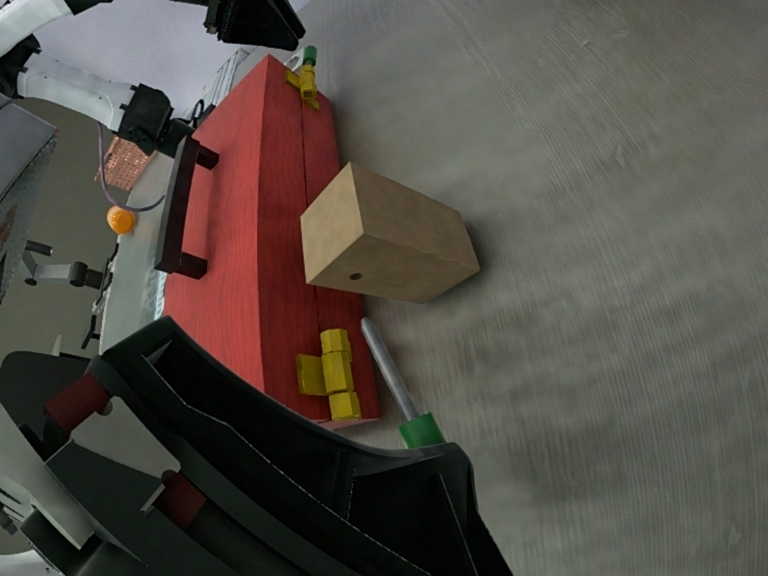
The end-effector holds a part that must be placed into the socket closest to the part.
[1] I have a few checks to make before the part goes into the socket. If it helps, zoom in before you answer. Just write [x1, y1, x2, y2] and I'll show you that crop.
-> [280, 250, 430, 400]
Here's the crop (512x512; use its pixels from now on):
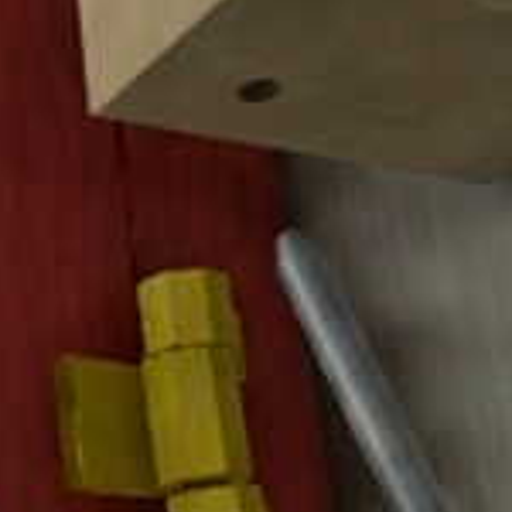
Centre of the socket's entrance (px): (260, 90)
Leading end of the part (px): (286, 235)
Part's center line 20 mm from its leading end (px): (353, 373)
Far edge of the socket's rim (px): (261, 101)
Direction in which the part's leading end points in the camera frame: [-0.42, -0.81, 0.41]
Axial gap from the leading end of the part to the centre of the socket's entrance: 23.3 mm
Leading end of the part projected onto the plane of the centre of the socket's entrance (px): (258, 75)
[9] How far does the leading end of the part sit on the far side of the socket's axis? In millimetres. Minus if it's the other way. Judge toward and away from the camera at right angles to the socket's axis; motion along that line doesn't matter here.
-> -4.4
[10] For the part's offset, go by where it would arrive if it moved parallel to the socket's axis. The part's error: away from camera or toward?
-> Toward the camera.
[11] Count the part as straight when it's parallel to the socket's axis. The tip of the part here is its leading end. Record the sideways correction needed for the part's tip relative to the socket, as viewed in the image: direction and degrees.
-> Right, 14°
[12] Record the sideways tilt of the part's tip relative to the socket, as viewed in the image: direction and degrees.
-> Left, 14°
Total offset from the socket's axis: 4.4 mm
